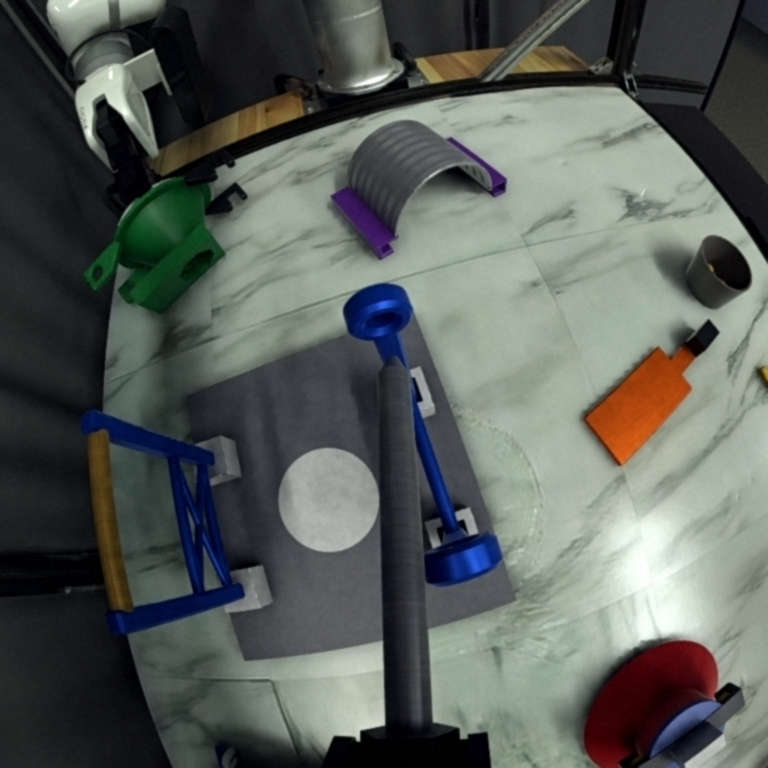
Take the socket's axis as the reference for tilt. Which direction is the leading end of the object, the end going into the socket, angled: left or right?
right
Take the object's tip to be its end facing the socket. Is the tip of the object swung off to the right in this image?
Yes.
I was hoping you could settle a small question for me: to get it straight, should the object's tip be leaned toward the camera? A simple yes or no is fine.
Yes
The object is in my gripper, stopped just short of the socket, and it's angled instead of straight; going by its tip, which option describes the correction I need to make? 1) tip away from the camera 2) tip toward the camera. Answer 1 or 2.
2
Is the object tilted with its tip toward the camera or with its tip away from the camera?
It's tilted 20.9° with its tip away from the camera.
